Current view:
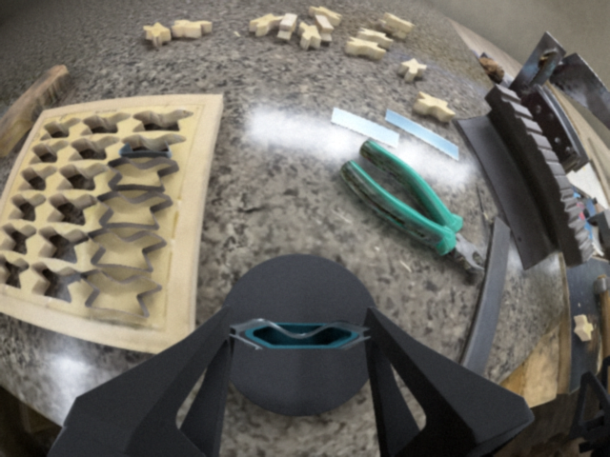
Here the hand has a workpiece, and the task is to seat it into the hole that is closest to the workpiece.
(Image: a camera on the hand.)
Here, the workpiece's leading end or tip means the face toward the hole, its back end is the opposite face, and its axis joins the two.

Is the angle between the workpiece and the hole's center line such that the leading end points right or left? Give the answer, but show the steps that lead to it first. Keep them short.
Leading end at (299, 338)
20 mm back along its center line: (299, 335)
If it were straight, that would be at (307, 340)
The difference has a component of 7.7 px left
At about 2.39 px/mm, that's 7.7 / 2.39 = 3.2 mm
Its back end leans asin(3.2 / 20) = 9° that way, so its leading end points right
So: Right
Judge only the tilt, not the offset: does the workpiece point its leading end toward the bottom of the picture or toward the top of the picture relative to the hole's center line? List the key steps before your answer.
Leading end at (299, 338)
20 mm back along its center line: (299, 335)
If it were straight, that would be at (307, 340)
The difference has a component of 4.4 px toward the top of the picture
At about 2.36 px/mm, that's 4.4 / 2.36 = 1.9 mm
Its back end leans asin(1.9 / 20) = 5° that way, so its leading end points toward the bottom of the picture
So: Down
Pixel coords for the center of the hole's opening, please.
(303, 335)
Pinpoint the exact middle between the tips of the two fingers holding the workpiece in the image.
(299, 318)
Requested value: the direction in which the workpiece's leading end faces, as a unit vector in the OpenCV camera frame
[-0.03, 0.45, 0.89]
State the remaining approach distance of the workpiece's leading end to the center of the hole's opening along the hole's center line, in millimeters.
Can't tell exactly from nearly end-on: about 27 to 44 mm. A look from the side would settle it.
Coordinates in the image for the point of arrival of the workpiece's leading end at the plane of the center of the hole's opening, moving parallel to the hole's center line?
(290, 335)
